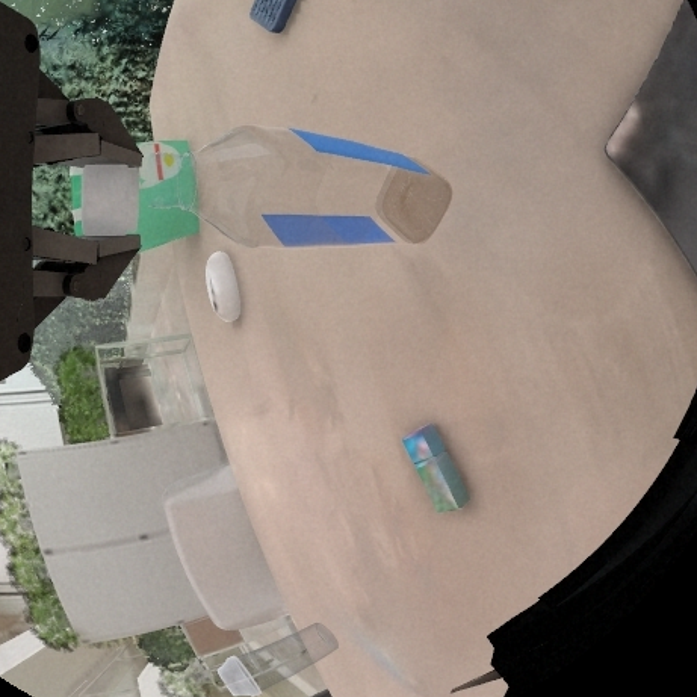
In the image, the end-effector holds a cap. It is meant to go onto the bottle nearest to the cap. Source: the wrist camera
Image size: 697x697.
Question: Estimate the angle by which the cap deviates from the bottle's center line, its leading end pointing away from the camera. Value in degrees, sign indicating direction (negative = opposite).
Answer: -4
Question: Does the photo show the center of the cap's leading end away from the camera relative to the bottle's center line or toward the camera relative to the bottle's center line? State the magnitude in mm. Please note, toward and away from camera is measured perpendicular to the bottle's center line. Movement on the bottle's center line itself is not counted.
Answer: Hard to tell from this view: somewhere between 7.0 mm toward and 8.0 mm away. A closer look or another angle would help.
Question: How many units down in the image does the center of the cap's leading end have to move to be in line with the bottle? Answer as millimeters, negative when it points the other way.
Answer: -9.2
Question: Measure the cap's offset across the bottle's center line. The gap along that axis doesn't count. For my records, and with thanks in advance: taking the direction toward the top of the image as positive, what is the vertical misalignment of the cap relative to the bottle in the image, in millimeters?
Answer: -9.2 mm
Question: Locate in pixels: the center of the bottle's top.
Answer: (154, 180)
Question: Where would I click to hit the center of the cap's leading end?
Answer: (135, 199)
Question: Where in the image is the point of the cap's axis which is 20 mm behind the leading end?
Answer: (92, 200)
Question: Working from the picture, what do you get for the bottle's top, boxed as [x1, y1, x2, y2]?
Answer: [148, 151, 160, 208]
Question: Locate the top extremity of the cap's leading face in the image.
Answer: (136, 167)
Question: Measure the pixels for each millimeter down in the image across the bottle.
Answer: 2.1
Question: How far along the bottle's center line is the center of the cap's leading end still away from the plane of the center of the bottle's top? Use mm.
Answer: 8.9 mm
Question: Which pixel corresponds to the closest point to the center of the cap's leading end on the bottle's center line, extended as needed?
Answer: (135, 179)
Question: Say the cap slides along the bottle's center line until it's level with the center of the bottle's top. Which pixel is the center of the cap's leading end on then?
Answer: (154, 199)
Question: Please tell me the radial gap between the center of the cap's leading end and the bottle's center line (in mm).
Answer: 9.6 mm
